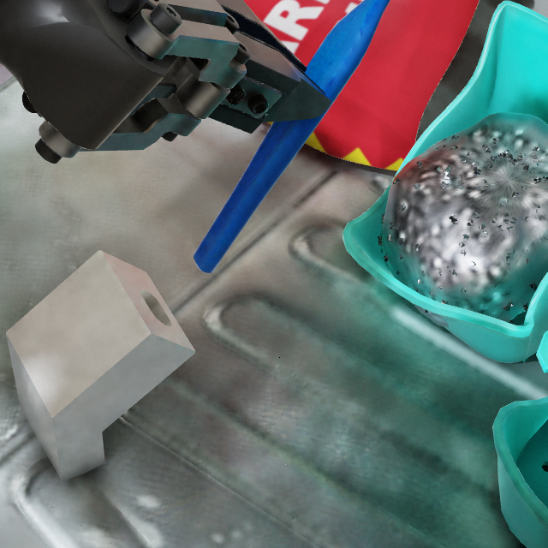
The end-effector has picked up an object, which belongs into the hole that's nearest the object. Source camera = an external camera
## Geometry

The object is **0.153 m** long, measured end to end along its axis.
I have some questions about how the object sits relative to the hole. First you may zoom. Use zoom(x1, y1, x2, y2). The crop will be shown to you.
zoom(70, 140, 290, 360)
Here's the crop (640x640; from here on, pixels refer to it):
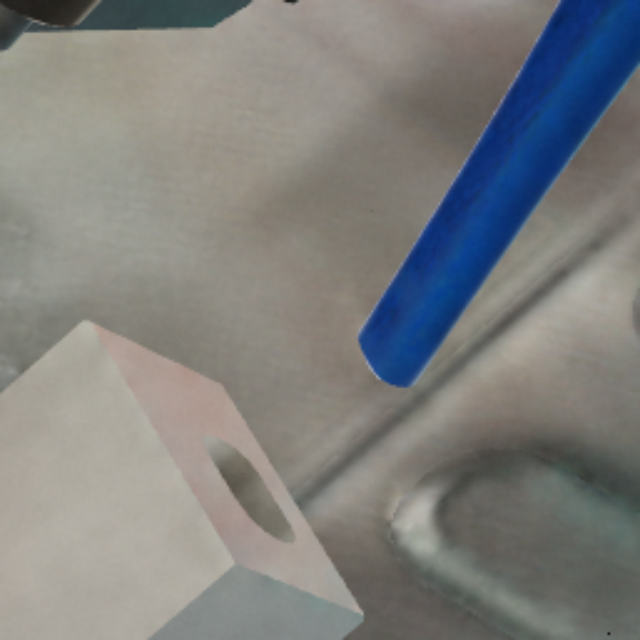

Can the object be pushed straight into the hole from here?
Not yet. Swing the object's tail end 13.1° down in the image and 24.2° farther from the camera, pivoting on its leading end. Then guide it straight in.

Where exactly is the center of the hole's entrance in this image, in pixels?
(249, 488)

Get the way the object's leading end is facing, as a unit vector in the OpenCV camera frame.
[-0.46, 0.67, 0.58]

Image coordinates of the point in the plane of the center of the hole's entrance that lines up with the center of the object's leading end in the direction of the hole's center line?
(244, 485)
